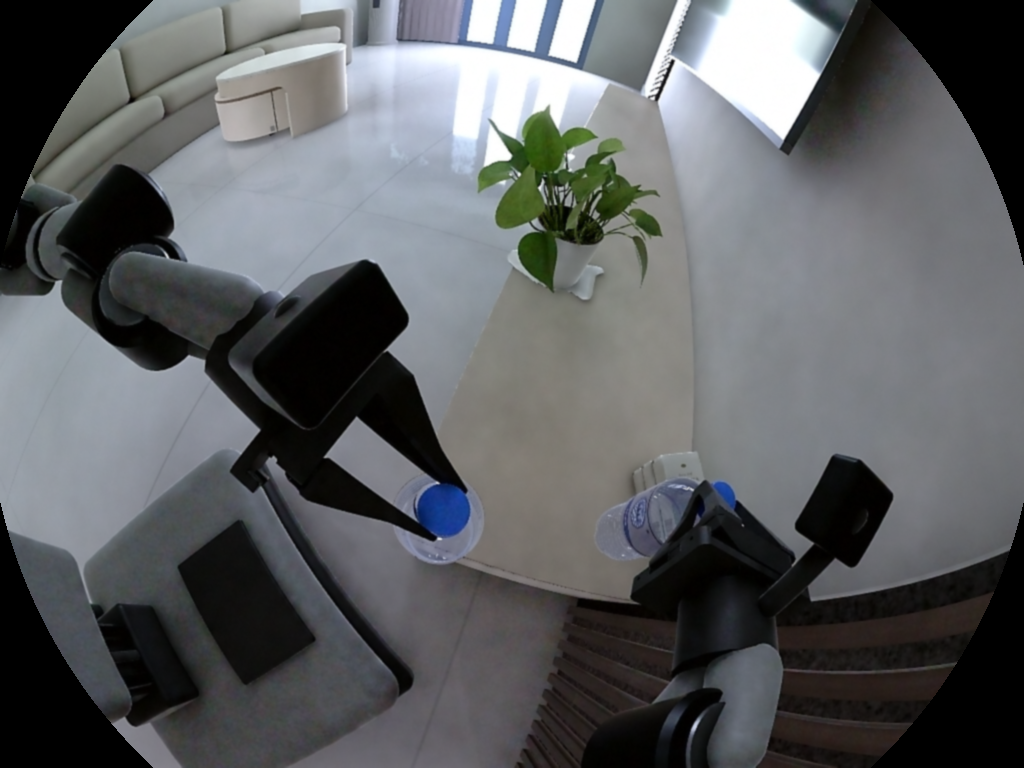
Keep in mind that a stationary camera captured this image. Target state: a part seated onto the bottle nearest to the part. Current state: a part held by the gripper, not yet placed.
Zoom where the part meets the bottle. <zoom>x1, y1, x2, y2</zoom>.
<zoom>400, 450, 510, 560</zoom>
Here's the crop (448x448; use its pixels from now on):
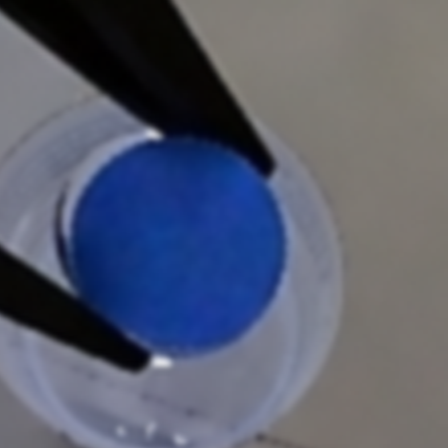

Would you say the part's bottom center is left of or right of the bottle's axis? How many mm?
Right, 3.6 mm

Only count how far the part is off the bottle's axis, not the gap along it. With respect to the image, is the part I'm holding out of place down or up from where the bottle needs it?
down

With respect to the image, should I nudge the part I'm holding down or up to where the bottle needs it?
up

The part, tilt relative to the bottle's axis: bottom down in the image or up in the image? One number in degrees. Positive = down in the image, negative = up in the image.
-2
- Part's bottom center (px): (174, 252)
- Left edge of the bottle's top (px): (61, 210)
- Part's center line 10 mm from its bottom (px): (178, 243)
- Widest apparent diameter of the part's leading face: 216 px
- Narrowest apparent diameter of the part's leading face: 207 px
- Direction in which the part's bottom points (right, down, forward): [-0.24, 0.46, 0.86]

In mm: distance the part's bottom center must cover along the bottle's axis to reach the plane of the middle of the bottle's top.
Hard to tell when looking along the axis: probably 0 to 17 mm. A look from the side would help.
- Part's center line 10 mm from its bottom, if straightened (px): (174, 240)
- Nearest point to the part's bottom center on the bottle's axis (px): (150, 210)
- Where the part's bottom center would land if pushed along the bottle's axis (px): (174, 259)
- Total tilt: 4°
